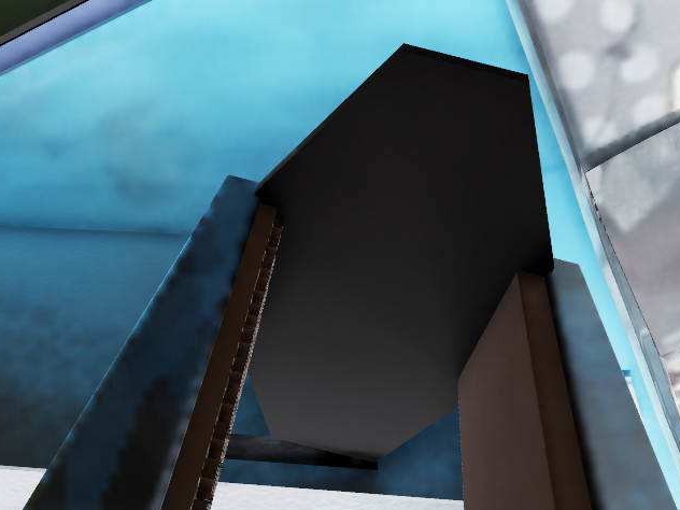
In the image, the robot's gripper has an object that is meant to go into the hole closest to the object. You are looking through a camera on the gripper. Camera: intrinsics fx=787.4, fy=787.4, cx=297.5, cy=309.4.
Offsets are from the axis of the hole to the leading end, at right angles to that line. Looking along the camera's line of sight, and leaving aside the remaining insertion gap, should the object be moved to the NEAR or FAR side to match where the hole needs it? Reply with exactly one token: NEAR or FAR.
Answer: FAR
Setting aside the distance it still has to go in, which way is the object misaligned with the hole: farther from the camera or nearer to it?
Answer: Nearer
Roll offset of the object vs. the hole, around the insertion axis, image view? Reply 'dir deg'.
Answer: cw 2
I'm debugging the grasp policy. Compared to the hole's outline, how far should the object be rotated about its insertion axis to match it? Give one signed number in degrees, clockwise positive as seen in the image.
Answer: -2°
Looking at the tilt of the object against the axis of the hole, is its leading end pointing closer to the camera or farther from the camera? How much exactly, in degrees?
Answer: Farther, 12°
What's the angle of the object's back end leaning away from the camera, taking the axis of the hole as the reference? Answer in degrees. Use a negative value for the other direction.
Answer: -12
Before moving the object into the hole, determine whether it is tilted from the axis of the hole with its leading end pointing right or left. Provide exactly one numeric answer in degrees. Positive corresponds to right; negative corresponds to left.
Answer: -11
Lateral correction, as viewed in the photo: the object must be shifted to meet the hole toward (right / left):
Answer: Left
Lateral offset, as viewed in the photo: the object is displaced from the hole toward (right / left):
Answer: Right
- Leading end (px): (324, 445)
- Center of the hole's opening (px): (263, 448)
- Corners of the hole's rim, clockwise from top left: (156, 428), (379, 444), (378, 470), (147, 453)
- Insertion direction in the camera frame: [0.01, 0.82, 0.57]
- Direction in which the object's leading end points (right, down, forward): [-0.18, 0.68, 0.72]
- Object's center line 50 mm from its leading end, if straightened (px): (328, 129)
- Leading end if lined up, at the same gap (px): (263, 434)
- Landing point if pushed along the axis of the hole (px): (323, 459)
